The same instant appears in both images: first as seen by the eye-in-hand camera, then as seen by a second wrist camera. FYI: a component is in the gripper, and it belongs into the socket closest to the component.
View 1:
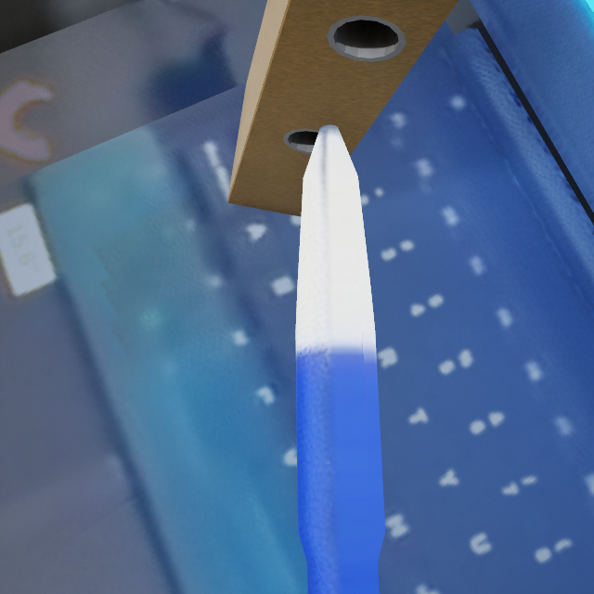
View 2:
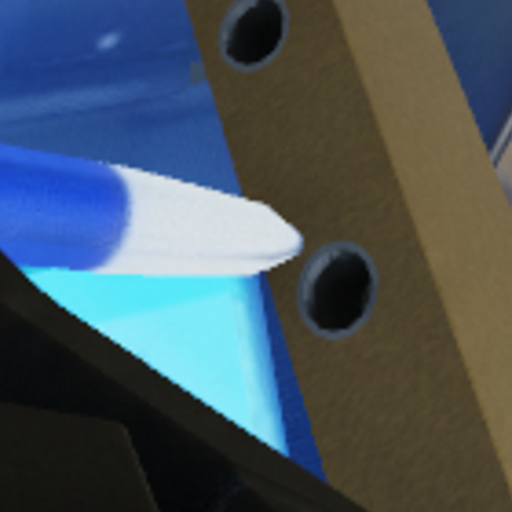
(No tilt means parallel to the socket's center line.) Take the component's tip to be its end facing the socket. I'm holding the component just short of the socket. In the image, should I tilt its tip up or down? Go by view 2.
Down
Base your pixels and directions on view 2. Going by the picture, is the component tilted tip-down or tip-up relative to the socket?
tip-up
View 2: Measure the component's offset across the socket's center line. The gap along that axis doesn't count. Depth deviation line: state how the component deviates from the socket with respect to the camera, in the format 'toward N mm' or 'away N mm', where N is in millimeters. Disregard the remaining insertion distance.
toward 2.1 mm
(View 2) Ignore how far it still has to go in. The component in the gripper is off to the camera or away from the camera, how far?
To the camera, 2.1 mm.
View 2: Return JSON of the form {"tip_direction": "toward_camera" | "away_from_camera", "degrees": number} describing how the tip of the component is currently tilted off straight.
{"tip_direction": "toward_camera", "degrees": 4.5}
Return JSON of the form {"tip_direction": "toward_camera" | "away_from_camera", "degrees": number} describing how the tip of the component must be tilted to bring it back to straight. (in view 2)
{"tip_direction": "away_from_camera", "degrees": 4.5}
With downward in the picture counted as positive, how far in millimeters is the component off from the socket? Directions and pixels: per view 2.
-3.5 mm
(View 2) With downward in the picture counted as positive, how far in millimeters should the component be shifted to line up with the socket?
+3.5 mm
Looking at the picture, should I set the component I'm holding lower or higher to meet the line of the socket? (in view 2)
lower
